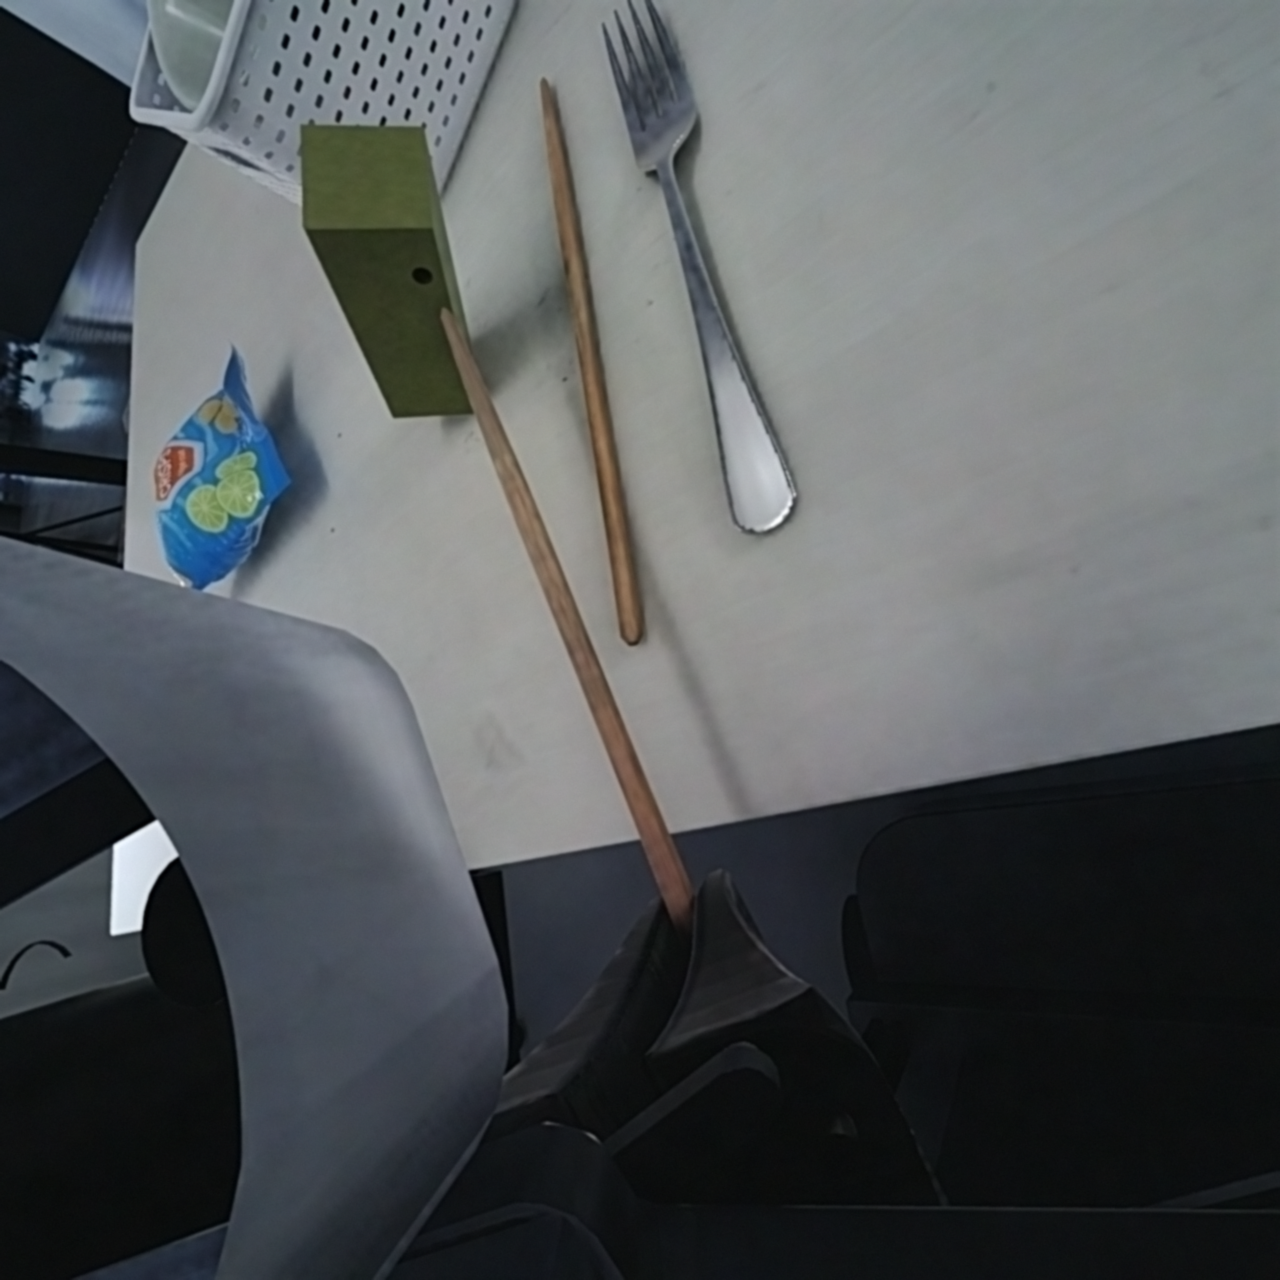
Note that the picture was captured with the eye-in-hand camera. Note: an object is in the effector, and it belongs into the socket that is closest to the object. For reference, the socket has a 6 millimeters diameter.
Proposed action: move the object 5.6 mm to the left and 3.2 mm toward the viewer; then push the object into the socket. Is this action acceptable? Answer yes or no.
No. Swing the object's rear end 12° to the left and 9° away from the viewer, pivoting on its leading end. Then make that move, and slide it straight in.
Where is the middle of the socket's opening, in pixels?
(422,276)
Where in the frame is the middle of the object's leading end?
(444,309)
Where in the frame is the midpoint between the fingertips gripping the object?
(702,918)
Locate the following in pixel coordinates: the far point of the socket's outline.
(423,284)
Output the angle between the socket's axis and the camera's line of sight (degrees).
44°
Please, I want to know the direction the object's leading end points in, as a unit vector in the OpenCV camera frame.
[-0.38, -0.87, 0.31]
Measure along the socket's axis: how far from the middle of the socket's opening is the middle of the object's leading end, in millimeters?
8.8 mm
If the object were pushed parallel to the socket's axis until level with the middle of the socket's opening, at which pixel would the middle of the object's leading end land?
(442,286)
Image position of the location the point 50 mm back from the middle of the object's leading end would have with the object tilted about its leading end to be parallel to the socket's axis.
(456,449)
